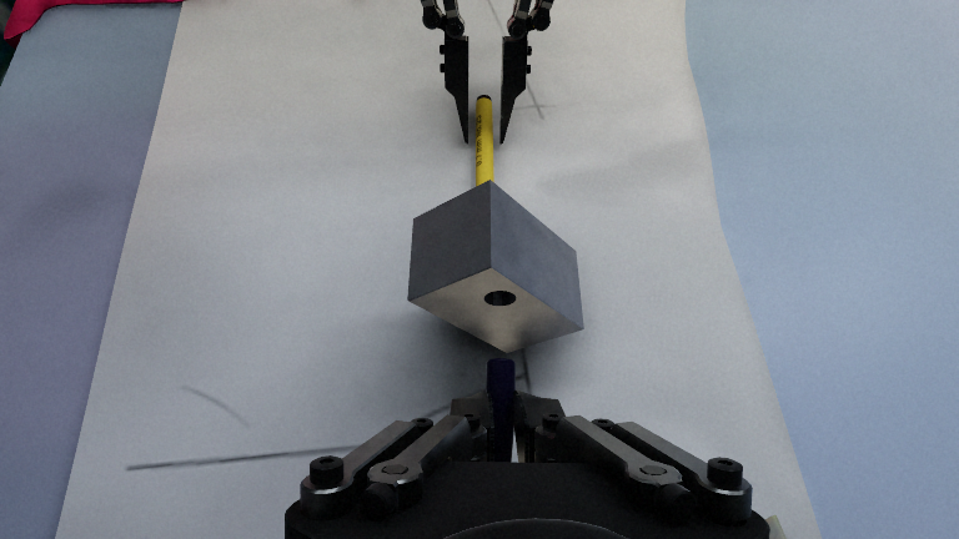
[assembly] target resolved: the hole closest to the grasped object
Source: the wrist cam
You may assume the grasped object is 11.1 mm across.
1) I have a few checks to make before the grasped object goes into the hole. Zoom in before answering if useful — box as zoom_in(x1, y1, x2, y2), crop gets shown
zoom_in(390, 250, 630, 490)
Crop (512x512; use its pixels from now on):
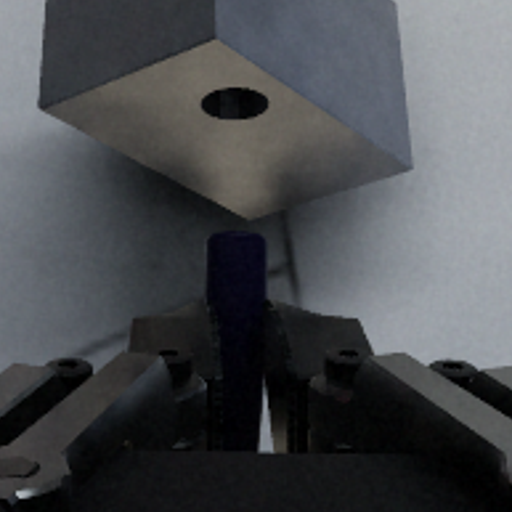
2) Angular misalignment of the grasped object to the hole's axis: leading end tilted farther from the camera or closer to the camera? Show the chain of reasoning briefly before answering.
If it were straight, the grasped object would be seen about 68° from end-on
It's seen about 78° from end-on
Its rear end leans 78 - 68 = 10° farther from the camera, so its leading end points closer to the camera
=> Closer
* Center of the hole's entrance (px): [234, 104]
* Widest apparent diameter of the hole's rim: 69 px
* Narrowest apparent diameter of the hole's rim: 33 px
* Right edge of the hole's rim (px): [269, 103]
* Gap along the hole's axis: 27.1 mm
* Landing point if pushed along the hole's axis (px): [233, 104]
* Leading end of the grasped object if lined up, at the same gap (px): [237, 237]
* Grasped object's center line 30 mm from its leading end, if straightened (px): [240, 404]
